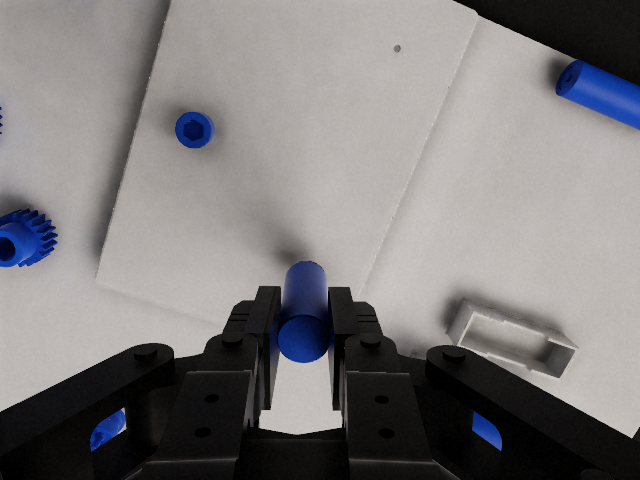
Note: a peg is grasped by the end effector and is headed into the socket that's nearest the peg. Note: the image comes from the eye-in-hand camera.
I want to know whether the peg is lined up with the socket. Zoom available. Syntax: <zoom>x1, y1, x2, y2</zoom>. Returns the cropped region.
<zoom>250, 230, 400, 380</zoom>
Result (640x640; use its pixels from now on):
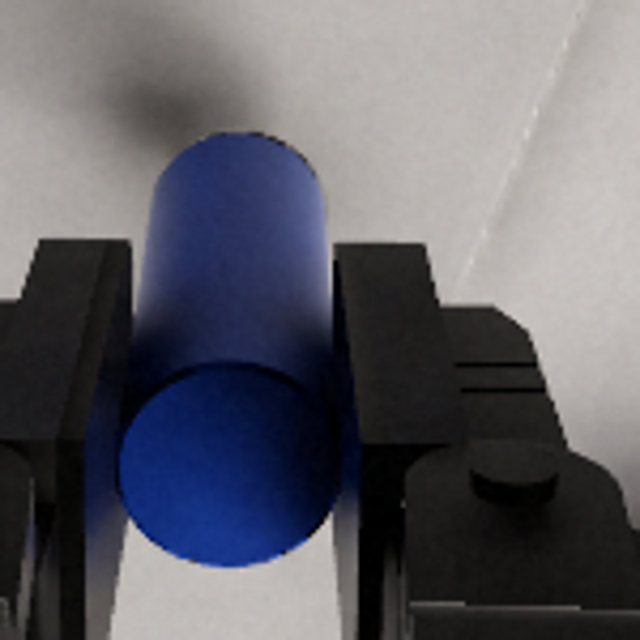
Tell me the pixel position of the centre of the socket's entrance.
(239, 213)
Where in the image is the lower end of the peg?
(237, 213)
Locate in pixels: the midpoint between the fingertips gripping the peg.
(229, 398)
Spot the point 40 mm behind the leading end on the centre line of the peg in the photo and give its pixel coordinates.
(230, 410)
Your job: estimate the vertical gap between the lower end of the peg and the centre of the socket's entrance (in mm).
10.4 mm
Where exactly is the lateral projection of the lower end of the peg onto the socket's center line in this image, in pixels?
(242, 253)
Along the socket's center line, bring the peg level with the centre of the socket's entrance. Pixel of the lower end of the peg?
(235, 175)
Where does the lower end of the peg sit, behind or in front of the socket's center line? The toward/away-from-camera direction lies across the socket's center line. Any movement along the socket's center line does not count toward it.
In front
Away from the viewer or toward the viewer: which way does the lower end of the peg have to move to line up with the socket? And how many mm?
Away, 4.0 mm
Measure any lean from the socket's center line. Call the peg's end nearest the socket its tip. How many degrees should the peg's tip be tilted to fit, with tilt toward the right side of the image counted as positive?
-2°
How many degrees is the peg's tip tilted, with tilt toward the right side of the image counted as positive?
2°
